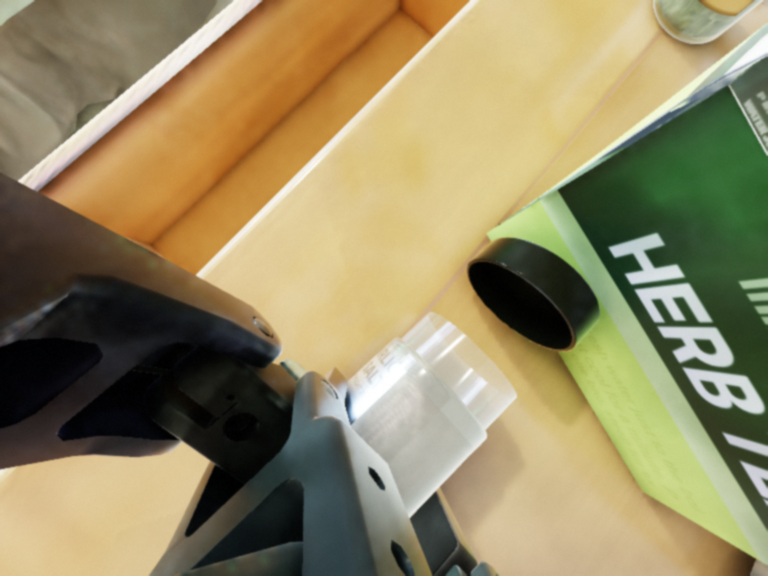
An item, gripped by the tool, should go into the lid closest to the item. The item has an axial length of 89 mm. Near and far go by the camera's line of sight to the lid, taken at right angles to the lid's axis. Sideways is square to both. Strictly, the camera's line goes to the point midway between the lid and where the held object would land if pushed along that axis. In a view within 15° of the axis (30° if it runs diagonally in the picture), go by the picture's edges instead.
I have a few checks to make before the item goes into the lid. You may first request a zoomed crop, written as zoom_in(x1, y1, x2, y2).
zoom_in(340, 180, 640, 480)
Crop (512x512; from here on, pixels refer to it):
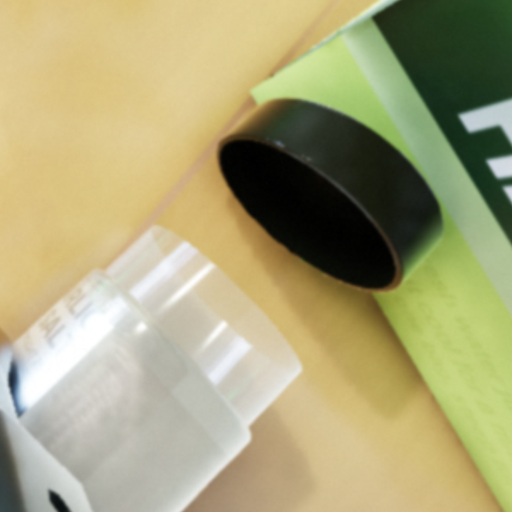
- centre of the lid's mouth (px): (296, 214)
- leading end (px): (218, 296)
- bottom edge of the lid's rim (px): (384, 288)
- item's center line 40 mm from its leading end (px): (75, 436)
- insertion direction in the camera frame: [0.74, -0.67, 0.12]
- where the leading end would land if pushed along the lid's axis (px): (300, 215)

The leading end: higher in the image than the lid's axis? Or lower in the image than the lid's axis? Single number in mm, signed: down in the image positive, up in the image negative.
1

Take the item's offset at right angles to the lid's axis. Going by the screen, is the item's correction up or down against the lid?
The correction is up on the screen.
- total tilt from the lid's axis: 1°
